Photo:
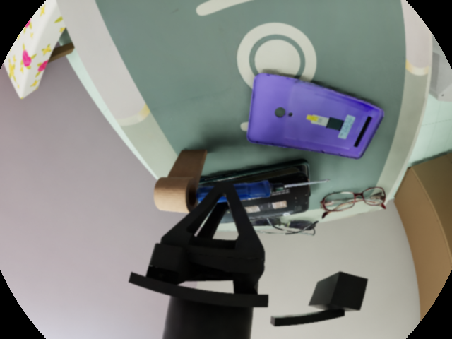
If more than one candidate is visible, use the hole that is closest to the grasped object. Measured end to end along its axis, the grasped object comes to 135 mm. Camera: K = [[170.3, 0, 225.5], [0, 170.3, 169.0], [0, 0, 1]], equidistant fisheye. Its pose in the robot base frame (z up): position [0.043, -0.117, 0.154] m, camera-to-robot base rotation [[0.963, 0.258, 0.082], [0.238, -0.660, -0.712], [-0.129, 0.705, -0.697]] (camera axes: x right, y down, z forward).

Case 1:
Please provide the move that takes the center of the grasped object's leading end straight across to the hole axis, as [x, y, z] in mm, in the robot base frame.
[-1.4, 3.5, 2.8]
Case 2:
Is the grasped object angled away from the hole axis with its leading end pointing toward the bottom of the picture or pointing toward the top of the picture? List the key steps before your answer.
Leading end at (197, 195)
50 mm back along its center line: (249, 190)
If it were straight, that would be at (249, 197)
The difference has a component of 6.7 px toward the top of the picture
At about 1.08 px/mm, that's 6.7 / 1.08 = 6.2 mm
Its tail end leans asin(6.2 / 50) = 7° that way, so its leading end points toward the bottom of the picture
Answer: down
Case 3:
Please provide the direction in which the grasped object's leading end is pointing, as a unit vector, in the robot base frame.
[-0.92, -0.36, 0.15]
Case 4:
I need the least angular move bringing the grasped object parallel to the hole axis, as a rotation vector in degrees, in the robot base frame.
[3, -8, 0]
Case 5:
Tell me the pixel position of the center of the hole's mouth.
(192, 195)
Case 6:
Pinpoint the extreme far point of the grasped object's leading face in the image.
(198, 195)
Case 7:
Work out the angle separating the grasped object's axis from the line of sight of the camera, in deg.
75
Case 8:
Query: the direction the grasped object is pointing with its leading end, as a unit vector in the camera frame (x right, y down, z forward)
[-0.99, 0.11, 0.07]
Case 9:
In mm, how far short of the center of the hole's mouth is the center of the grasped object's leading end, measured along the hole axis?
2.7 mm
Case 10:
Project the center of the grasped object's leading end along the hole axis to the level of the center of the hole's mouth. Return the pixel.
(194, 195)
